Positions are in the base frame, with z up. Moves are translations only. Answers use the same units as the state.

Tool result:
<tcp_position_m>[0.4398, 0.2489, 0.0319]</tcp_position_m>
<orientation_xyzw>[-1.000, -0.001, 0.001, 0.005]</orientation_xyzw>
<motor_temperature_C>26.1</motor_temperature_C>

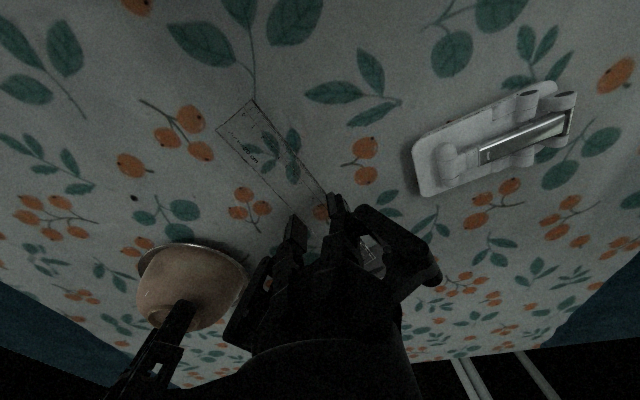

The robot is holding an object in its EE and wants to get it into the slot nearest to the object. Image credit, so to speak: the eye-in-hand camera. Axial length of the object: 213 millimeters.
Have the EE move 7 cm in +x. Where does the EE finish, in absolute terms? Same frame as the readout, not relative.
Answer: [0.5098, 0.2489, 0.0319]
